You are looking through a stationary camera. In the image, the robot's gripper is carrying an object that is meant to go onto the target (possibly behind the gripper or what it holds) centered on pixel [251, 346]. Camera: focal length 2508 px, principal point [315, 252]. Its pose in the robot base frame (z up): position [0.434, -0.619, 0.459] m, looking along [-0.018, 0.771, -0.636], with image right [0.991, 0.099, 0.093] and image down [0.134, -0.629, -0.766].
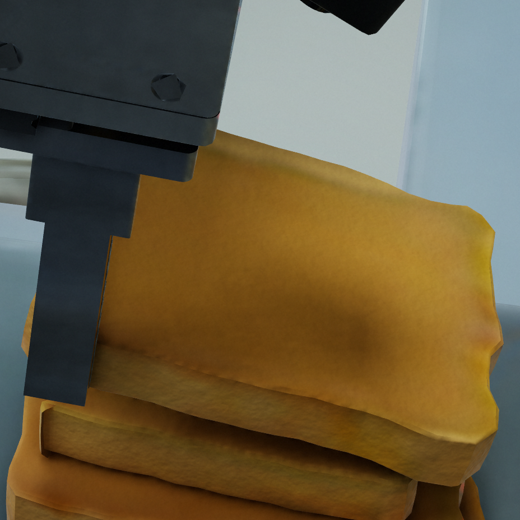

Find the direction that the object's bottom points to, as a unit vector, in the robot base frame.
[-0.16, 0.00, -0.99]

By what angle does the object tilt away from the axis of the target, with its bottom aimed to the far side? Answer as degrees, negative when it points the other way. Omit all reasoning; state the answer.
0

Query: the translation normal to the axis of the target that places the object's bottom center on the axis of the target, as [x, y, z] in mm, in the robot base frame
[-3.8, 1.2, 0.0]

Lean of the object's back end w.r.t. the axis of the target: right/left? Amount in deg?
Right, 9 degrees

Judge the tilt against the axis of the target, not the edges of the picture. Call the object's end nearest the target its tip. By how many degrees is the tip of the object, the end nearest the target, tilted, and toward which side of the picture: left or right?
9° to the left

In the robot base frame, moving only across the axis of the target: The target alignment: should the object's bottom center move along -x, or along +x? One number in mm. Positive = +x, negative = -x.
-3.8

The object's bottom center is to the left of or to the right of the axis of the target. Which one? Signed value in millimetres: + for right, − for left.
3.8

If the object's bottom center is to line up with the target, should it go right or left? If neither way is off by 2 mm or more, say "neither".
Left

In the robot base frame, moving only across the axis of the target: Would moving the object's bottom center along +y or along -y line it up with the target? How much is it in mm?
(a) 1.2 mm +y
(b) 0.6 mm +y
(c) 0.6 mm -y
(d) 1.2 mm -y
a

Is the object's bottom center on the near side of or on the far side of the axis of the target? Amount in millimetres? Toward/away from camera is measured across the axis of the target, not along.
Near side, 1.3 mm

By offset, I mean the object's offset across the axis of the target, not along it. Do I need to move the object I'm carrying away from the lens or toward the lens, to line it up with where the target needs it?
I need to move it away from the lens.

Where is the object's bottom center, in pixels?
[273, 312]

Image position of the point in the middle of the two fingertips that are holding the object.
[89, 255]

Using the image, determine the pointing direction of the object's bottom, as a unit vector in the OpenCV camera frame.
[-0.25, 0.74, 0.63]

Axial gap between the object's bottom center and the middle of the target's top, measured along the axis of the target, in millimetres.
10.9 mm

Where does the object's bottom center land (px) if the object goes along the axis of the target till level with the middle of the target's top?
[268, 352]

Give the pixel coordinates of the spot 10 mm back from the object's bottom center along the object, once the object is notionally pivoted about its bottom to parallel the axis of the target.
[277, 275]
